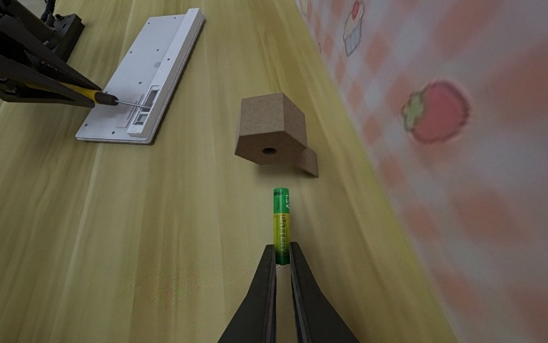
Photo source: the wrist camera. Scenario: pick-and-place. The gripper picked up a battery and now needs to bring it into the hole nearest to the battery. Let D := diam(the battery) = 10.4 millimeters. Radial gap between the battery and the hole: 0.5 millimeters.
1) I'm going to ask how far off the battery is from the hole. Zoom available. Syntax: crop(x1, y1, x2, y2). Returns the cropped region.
crop(220, 130, 350, 260)
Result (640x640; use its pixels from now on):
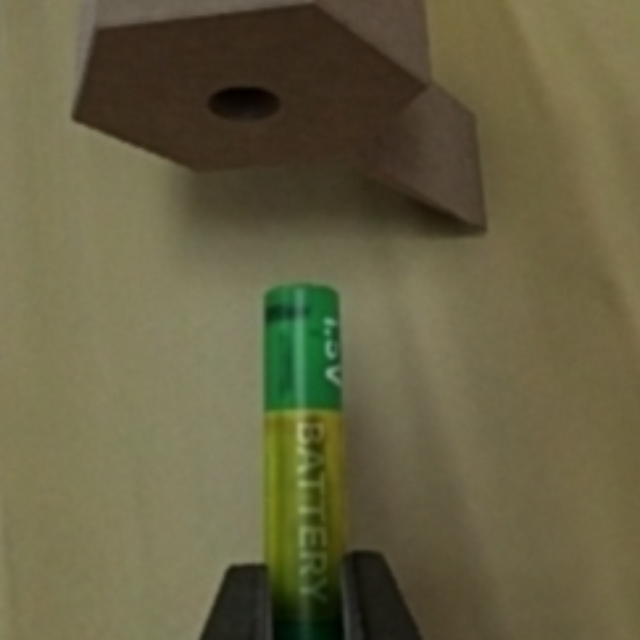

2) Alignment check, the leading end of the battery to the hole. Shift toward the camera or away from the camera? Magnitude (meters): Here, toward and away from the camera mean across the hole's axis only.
away, 0.0022 m

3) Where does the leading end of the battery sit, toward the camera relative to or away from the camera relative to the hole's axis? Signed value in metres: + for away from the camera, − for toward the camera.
-0.0022

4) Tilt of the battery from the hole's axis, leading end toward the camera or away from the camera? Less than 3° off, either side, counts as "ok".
ok

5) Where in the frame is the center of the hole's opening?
(244, 104)

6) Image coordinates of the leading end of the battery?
(301, 291)

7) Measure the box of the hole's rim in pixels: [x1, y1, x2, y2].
[206, 86, 281, 121]

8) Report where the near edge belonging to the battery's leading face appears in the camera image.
(302, 282)

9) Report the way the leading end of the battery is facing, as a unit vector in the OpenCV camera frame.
[0.00, -0.94, 0.34]

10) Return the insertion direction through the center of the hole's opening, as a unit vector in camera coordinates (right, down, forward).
[-0.01, -0.94, 0.35]

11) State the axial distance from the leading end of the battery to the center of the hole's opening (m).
0.0298 m

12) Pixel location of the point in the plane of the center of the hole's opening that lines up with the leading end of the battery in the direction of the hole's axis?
(296, 96)

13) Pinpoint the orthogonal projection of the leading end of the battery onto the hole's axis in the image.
(243, 296)
